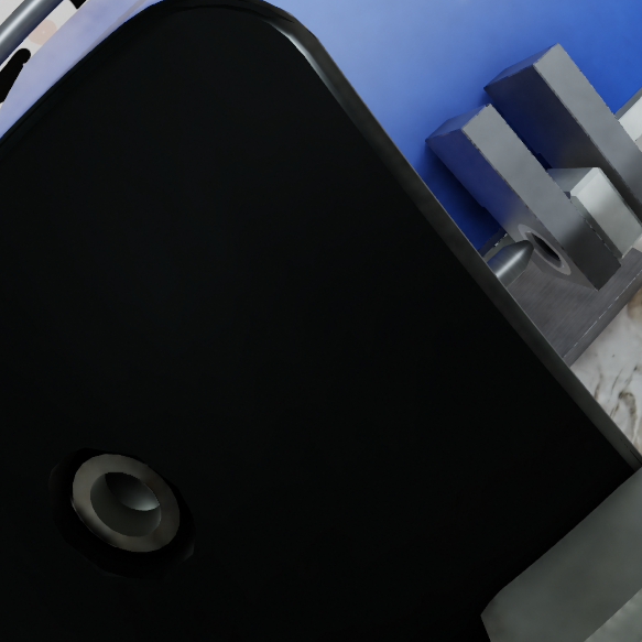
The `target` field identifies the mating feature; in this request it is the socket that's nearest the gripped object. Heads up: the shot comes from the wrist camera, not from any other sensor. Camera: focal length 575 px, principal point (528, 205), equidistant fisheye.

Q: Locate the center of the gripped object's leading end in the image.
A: (530, 243)
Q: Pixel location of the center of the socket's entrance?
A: (544, 249)
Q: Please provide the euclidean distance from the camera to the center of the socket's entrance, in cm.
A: 12.9 cm
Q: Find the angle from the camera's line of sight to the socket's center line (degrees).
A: 77°
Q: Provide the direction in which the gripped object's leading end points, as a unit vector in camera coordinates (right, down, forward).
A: [0.69, -0.63, 0.35]
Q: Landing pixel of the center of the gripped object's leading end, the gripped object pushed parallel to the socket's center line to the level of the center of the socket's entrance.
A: (535, 238)
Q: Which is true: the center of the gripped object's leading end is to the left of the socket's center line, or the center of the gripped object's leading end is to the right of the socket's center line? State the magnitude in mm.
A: Left, 3 mm
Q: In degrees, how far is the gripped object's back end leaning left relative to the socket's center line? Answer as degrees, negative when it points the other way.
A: 2
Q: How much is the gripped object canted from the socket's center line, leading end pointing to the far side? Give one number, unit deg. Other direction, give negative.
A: 5
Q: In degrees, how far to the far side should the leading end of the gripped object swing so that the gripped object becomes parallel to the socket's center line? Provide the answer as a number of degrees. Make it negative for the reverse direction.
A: -5
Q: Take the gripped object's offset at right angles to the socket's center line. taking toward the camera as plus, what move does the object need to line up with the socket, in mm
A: -2 mm
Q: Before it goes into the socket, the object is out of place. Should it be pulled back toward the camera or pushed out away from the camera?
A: Pushed out
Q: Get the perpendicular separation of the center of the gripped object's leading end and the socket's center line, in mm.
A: 4 mm
